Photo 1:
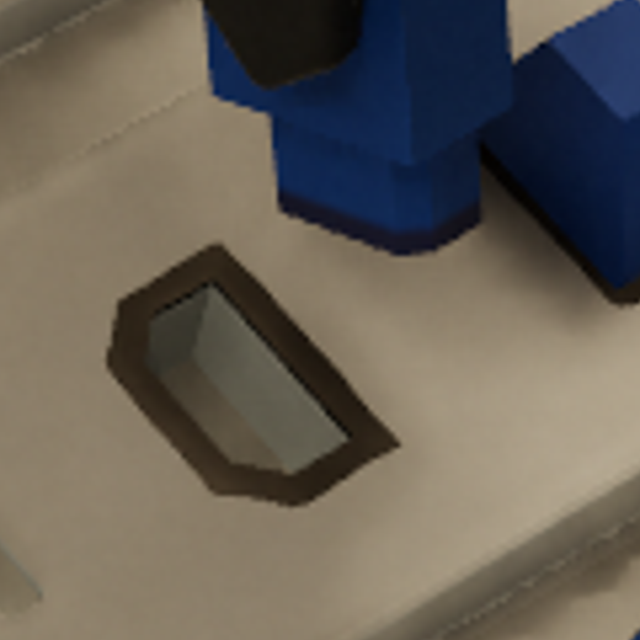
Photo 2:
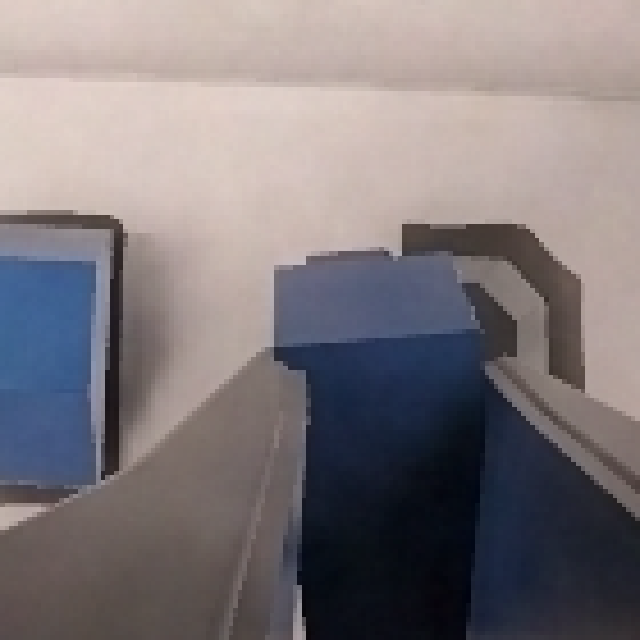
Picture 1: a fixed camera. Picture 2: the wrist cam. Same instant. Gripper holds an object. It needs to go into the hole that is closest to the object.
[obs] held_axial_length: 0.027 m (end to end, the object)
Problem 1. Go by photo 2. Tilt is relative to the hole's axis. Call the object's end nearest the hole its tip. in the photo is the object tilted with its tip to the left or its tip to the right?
right
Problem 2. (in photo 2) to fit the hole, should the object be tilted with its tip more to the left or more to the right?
left
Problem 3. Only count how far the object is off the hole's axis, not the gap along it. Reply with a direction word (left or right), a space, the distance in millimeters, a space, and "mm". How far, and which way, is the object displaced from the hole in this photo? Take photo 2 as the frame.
left 12.4 mm
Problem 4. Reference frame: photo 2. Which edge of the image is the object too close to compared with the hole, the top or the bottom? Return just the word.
bottom
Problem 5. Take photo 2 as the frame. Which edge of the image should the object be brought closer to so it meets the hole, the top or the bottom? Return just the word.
top
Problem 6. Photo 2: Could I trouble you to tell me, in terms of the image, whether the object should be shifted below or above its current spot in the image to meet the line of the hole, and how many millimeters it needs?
Above, 1.3 mm
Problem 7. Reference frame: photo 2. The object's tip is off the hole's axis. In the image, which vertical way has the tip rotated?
Up
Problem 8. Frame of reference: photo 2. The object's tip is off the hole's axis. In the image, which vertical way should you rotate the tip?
Down
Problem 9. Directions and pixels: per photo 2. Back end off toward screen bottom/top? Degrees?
Toward screen bottom, 28°
